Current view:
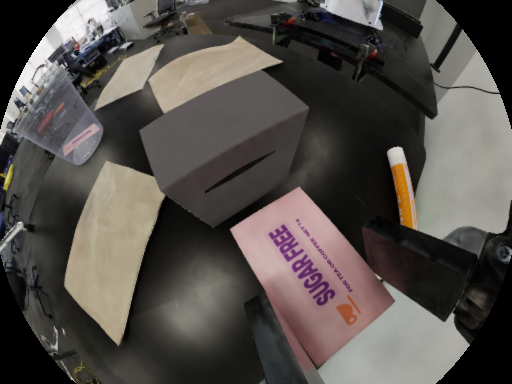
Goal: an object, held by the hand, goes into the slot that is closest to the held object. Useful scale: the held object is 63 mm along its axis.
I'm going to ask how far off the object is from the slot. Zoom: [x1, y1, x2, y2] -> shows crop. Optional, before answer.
[180, 40, 460, 320]
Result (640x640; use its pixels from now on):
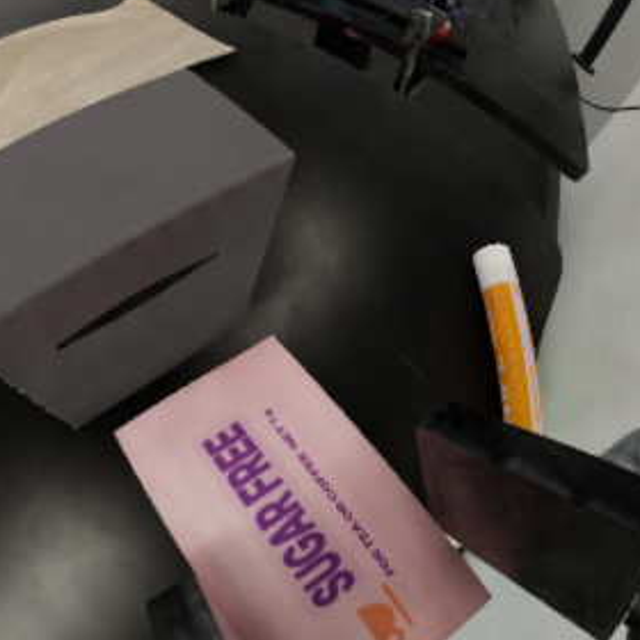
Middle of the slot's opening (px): [140, 298]
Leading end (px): [195, 380]
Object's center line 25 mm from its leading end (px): [276, 491]
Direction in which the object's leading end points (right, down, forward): [-0.48, -0.66, 0.58]
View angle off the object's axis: 60°
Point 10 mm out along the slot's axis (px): [168, 337]
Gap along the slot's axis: 19.8 mm
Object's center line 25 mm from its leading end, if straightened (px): [275, 493]
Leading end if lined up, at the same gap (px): [198, 378]
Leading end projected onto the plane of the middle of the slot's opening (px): [137, 300]
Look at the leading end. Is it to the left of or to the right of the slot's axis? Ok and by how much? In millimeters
0.7 mm left
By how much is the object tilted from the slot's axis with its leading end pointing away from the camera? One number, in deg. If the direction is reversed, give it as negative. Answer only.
+18
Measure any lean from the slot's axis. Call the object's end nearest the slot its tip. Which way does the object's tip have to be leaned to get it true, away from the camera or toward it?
Toward
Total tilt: 18°
